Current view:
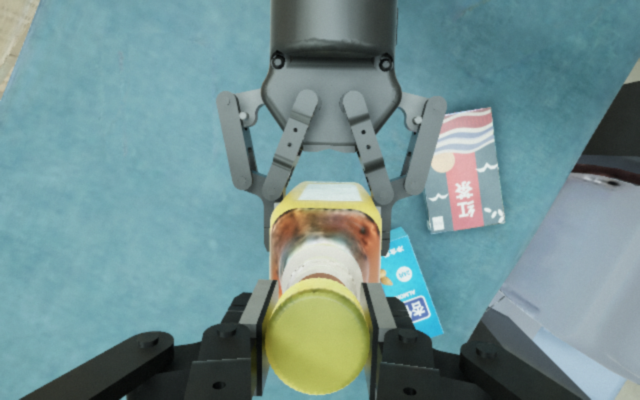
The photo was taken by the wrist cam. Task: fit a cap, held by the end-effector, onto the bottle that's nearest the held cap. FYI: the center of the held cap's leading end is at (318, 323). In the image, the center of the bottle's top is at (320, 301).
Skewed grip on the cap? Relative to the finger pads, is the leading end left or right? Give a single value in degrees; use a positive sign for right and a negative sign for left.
0.0
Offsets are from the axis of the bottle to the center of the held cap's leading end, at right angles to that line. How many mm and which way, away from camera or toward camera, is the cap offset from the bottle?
3 mm away from the camera.
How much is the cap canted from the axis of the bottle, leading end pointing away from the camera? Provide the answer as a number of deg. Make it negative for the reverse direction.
7.7
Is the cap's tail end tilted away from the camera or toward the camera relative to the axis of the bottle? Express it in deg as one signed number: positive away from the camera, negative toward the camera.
-7.7
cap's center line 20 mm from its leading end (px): (317, 342)
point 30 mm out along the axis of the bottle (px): (316, 337)
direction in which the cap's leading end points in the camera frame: [0.01, 0.01, 1.00]
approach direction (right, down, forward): [0.04, -0.12, 0.99]
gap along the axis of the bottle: 14 mm
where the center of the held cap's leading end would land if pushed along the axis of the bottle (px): (320, 308)
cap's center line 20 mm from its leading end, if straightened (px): (315, 351)
